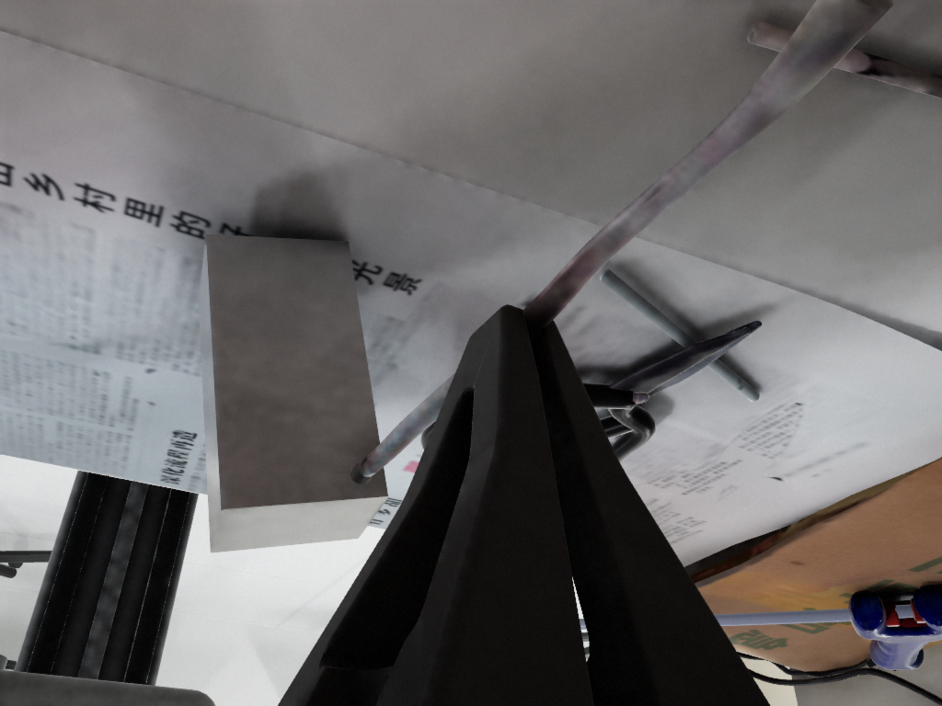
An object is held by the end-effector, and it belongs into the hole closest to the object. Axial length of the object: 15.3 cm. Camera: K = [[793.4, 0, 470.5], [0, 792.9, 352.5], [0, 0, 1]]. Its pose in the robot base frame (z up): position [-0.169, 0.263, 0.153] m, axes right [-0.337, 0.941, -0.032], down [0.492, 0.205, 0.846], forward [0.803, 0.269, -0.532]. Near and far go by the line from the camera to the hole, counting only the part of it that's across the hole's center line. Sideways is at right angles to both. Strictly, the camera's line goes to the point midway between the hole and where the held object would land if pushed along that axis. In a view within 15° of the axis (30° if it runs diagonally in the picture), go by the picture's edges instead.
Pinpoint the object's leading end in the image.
[367, 468]
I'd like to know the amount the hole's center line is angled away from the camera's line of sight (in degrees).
25
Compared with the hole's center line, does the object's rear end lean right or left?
right
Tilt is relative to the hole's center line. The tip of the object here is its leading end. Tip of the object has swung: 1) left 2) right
1
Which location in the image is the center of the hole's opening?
[361, 473]
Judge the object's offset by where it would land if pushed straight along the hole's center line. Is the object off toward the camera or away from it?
toward
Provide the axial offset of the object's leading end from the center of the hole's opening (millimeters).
6.0
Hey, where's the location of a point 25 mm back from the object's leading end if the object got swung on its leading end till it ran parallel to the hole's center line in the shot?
[392, 427]
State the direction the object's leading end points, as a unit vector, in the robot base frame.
[0.99, -0.11, -0.04]
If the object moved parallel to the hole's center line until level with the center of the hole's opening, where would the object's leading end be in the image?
[361, 477]
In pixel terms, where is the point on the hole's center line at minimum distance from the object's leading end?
[366, 464]
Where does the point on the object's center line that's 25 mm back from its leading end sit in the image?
[404, 433]
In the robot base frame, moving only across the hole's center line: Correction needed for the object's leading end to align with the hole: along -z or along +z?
-z
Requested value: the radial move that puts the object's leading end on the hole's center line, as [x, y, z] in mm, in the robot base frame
[0.0, -0.2, -0.9]
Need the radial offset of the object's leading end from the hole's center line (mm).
1.0
